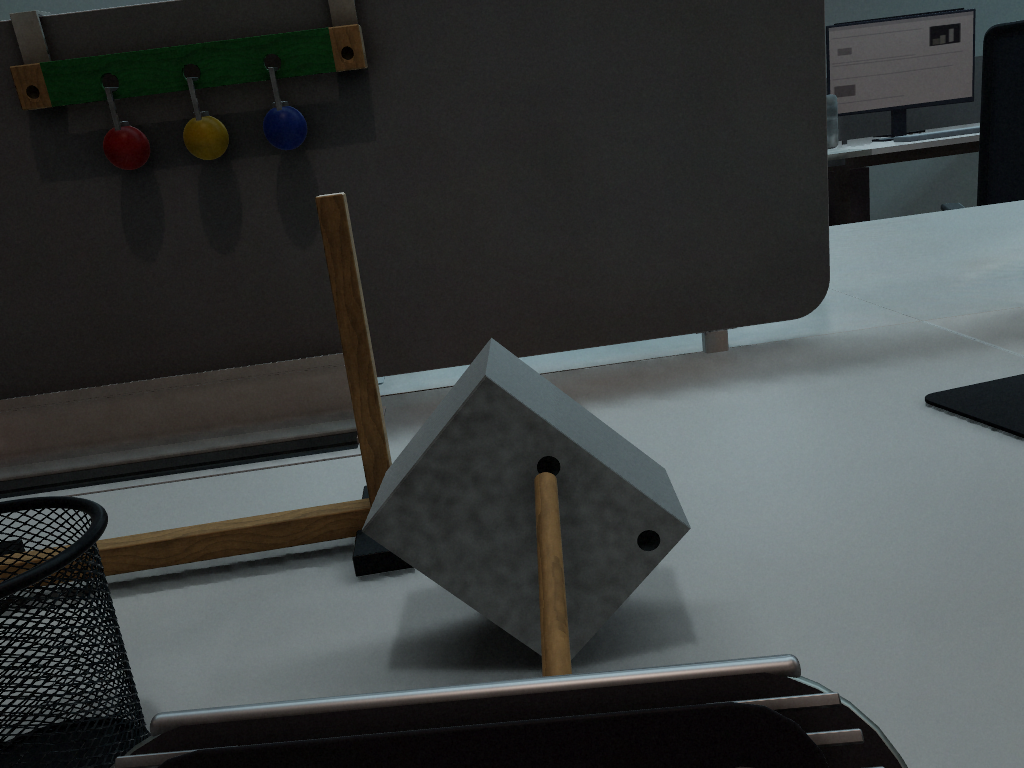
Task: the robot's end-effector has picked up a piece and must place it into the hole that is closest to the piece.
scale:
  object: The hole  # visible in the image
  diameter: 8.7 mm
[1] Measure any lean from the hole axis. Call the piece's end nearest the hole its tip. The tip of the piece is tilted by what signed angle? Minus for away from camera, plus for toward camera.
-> +17°
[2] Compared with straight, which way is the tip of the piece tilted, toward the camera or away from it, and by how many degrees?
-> Toward the camera, 17°
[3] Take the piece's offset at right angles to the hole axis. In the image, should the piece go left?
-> No
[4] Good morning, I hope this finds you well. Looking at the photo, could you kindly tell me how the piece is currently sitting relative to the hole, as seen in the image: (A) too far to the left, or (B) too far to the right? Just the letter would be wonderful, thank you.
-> A
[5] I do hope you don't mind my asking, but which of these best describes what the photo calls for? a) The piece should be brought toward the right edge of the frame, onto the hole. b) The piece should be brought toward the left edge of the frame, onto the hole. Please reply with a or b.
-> a
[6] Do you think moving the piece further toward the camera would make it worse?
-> Yes
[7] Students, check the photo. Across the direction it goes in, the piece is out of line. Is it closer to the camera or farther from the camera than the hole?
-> Closer
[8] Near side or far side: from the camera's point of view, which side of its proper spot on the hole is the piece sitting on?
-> Near side
